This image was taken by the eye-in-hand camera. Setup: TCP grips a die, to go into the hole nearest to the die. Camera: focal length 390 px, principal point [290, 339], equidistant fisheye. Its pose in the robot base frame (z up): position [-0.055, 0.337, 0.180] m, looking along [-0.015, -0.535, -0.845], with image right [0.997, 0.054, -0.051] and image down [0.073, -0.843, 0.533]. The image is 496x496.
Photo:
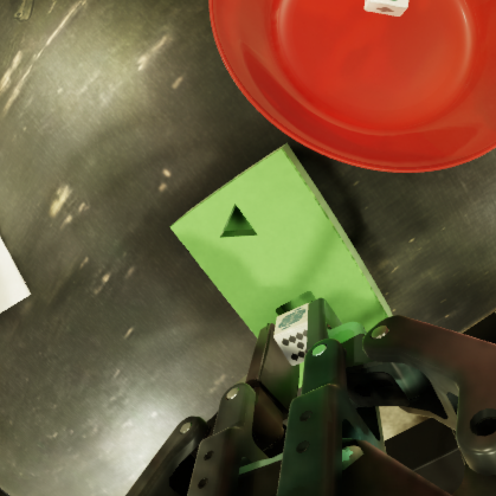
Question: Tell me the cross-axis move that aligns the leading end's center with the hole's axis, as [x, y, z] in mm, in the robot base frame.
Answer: [0.4, -2.6, 0.0]

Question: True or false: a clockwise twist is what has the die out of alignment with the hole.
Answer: True

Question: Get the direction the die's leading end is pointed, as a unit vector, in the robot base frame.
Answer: [-0.01, 0.01, -1.00]

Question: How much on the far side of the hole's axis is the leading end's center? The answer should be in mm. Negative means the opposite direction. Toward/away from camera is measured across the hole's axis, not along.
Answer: -2.7

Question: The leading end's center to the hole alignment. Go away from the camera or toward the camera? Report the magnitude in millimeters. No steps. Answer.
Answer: 2.7 mm away

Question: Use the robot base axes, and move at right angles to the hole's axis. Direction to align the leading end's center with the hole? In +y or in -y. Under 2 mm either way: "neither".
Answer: -y

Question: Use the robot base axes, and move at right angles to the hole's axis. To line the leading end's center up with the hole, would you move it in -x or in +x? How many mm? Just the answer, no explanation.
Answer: 0.4 mm +x

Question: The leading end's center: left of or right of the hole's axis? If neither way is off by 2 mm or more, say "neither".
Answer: neither

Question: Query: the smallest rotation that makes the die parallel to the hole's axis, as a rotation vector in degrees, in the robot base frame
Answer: [-1, 0, 0]
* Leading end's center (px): [301, 323]
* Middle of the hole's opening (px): [302, 316]
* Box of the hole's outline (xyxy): [273, 289, 331, 340]
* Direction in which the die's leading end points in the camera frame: [0.05, -0.54, 0.84]
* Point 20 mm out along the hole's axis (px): [301, 340]
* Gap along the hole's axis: 11.5 mm
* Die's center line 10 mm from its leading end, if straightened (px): [301, 336]
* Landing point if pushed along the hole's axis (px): [302, 310]
